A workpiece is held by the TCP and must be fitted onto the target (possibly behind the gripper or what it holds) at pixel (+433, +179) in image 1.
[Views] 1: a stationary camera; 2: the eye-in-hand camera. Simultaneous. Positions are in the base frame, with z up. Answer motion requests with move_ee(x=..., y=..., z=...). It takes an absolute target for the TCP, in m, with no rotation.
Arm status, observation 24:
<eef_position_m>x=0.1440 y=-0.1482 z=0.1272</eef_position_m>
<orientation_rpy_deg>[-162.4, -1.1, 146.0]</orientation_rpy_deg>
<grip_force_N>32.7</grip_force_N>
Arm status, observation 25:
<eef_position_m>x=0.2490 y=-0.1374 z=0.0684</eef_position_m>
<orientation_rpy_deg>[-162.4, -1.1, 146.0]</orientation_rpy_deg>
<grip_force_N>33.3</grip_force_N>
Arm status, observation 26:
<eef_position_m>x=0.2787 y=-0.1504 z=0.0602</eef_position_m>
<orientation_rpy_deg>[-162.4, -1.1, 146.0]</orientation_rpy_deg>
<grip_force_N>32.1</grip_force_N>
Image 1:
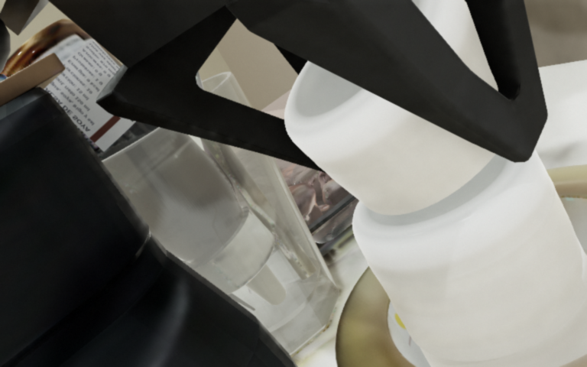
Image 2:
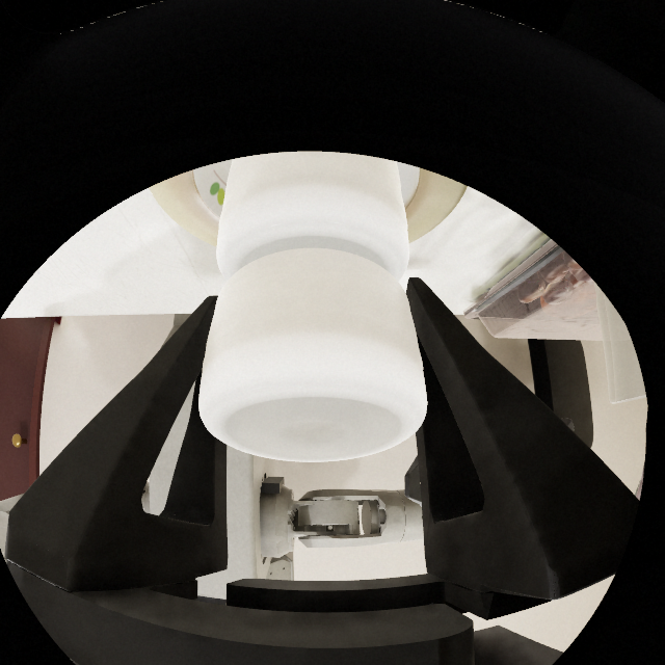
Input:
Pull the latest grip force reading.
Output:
32.1 N
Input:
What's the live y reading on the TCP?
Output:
-0.1504
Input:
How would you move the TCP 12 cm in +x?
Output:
move_ee(x=0.3987, y=-0.1504, z=0.0602)
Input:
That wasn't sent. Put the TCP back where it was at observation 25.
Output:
move_ee(x=0.2490, y=-0.1374, z=0.0684)
